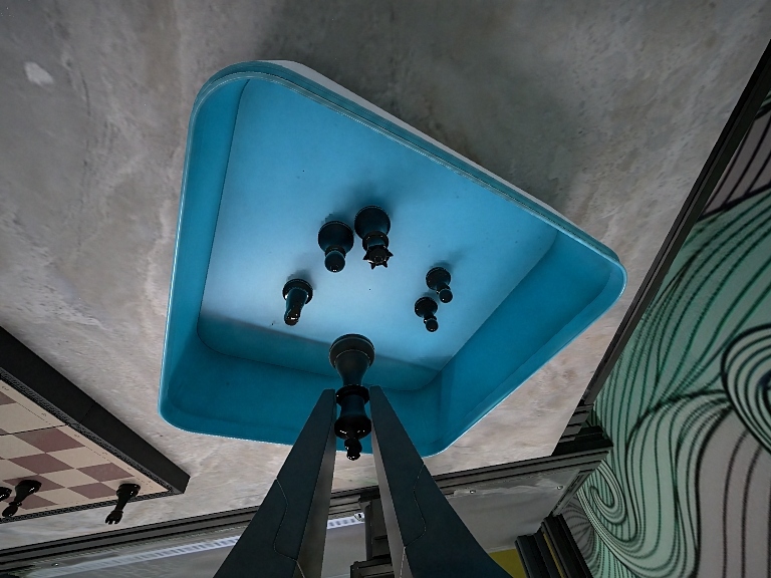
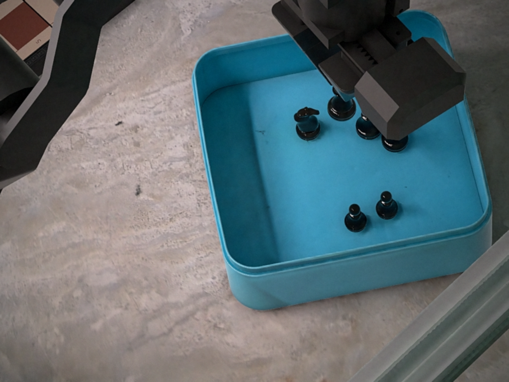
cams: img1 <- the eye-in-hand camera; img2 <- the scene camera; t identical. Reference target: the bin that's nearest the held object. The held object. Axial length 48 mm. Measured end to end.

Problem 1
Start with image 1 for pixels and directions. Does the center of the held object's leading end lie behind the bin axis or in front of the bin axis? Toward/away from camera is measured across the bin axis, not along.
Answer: in front

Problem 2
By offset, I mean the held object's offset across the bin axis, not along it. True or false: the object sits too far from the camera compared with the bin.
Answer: False

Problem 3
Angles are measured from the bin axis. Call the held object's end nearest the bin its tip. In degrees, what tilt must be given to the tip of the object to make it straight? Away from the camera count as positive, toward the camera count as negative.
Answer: -5°

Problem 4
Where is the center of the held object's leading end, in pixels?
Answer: [352, 349]

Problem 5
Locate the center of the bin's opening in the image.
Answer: [377, 360]

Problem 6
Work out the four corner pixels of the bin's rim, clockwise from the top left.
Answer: [202, 34], [647, 276], [431, 461], [156, 429]

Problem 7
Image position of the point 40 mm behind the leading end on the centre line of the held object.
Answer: [353, 434]

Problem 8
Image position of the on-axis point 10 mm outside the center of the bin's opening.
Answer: [379, 377]

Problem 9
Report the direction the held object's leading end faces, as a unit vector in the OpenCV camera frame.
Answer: [-0.10, -0.53, 0.84]

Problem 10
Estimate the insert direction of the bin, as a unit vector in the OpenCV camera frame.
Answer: [-0.11, -0.60, 0.79]

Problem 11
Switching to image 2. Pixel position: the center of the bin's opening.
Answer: [337, 134]

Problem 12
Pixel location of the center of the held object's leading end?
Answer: [341, 110]

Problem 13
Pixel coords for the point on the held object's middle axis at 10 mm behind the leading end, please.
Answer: [341, 101]

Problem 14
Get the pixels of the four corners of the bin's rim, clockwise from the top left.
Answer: [189, 53], [438, 5], [495, 220], [228, 272]

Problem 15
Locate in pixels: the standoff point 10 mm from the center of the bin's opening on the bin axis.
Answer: [336, 127]

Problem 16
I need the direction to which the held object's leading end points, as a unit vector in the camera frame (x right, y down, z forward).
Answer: [0.03, 0.53, 0.85]

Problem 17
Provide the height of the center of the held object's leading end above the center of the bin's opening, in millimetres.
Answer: 3.5 mm

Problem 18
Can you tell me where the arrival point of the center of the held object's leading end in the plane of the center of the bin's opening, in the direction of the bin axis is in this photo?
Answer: [342, 112]

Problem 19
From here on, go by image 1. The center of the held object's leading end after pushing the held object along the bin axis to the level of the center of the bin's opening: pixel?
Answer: [352, 344]
